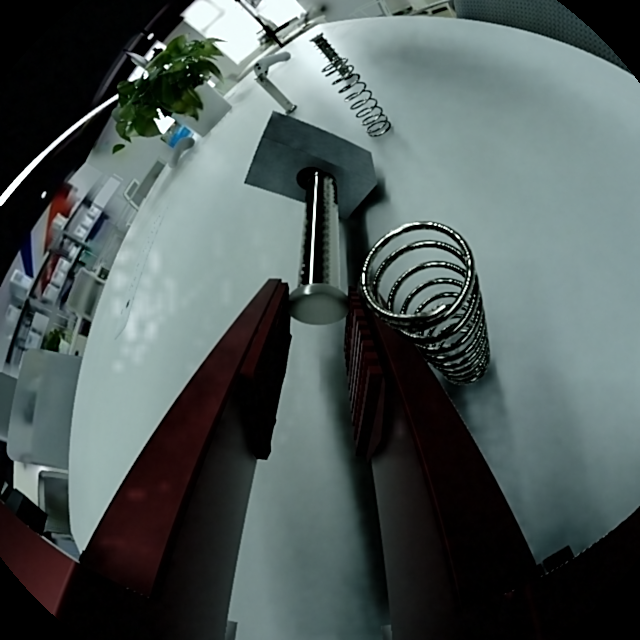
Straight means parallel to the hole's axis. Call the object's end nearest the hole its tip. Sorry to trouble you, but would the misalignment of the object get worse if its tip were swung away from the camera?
Yes
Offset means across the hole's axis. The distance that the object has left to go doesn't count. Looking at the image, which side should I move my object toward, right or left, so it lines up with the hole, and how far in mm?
Left, 4.2 mm
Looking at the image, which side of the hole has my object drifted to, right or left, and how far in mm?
Right, 4.2 mm
